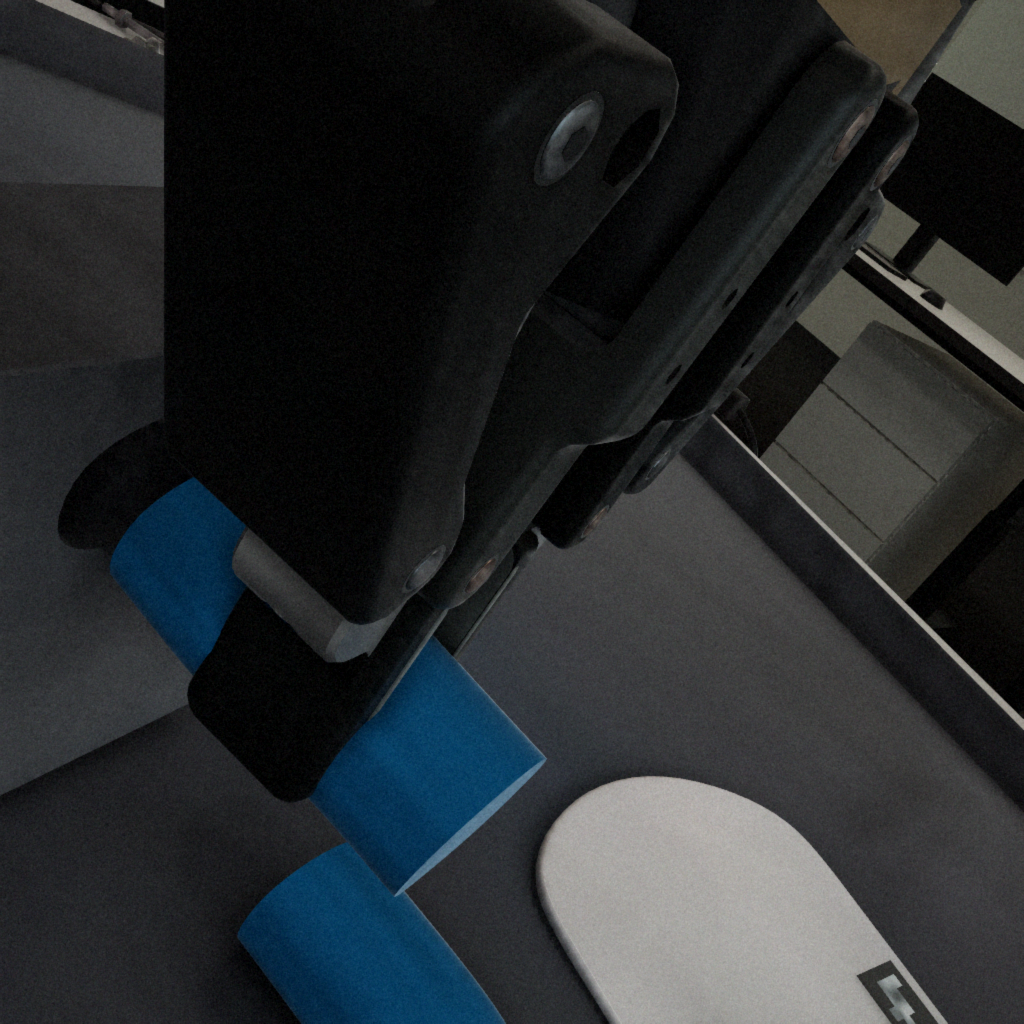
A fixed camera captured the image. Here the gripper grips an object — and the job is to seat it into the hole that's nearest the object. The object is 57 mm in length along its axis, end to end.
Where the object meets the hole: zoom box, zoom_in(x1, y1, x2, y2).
zoom_in(0, 290, 630, 920)
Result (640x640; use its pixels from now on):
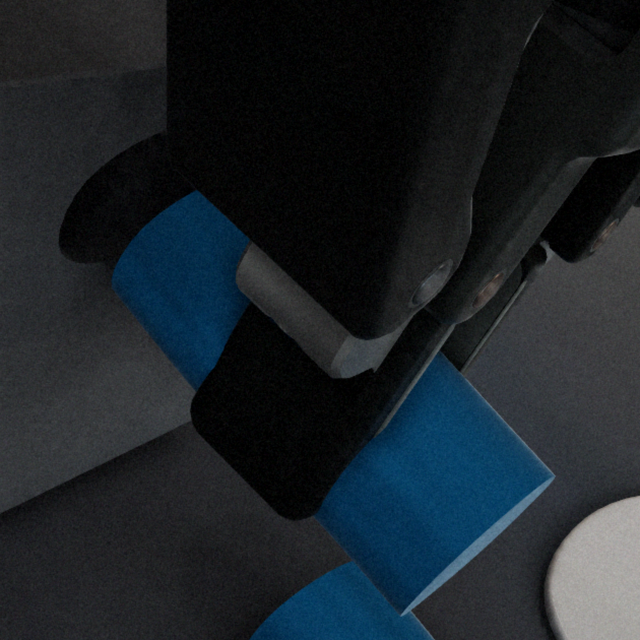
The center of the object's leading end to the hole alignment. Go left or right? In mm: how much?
left, 0.8 mm
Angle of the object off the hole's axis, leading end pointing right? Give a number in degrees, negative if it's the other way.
4
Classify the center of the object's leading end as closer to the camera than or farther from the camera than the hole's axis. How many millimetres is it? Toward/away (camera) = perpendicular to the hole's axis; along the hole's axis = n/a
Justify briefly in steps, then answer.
Leading end at (206, 232), hole at (158, 192)
Gap along the axis ≈ 8.1 mm
Pushed straight in, it lands at (169, 195)
Its miss has a component of 9.9 px farther from the camera
Scale that way ≈ 3.48 px/mm
Offset = 9.9 / 3.48 = 2.8 mm
=> farther, 2.8 mm
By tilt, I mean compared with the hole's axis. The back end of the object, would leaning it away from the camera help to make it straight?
No
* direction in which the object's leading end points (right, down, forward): [-0.67, -0.71, 0.22]
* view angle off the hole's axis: 61°
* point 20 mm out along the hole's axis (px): (252, 287)
